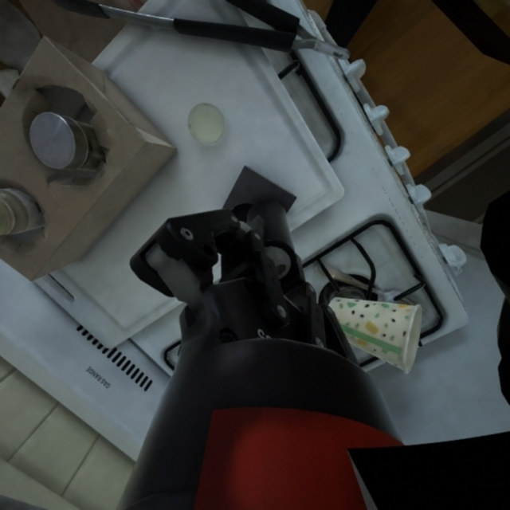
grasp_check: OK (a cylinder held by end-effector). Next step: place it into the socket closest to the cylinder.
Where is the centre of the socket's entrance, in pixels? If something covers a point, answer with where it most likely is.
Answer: (246, 224)

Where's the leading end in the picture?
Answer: (266, 219)

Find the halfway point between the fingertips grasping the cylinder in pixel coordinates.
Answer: (270, 243)

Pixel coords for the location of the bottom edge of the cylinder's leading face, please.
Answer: (266, 237)

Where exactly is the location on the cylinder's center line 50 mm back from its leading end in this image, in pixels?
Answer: (267, 239)

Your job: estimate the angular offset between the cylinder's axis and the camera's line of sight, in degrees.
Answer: 20°

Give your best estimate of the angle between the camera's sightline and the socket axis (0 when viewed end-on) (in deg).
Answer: 13°

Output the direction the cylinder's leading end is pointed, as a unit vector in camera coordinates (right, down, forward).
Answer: [0.03, -0.48, 0.88]

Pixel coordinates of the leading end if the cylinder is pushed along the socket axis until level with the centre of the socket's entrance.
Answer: (267, 217)

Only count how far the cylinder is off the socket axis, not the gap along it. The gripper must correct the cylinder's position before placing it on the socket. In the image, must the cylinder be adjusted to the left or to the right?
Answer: To the left

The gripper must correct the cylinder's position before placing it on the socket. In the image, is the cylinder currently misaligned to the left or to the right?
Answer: To the right

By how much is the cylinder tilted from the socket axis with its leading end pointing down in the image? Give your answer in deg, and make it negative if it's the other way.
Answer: -9

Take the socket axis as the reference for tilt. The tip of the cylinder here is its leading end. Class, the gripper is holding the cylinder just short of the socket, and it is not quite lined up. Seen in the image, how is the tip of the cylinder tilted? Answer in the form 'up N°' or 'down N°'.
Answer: up 9°

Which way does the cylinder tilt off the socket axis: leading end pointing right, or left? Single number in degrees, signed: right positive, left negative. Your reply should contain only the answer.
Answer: -1

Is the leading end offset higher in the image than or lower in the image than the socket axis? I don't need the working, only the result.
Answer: Higher

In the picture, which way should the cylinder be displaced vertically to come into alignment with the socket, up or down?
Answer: Down
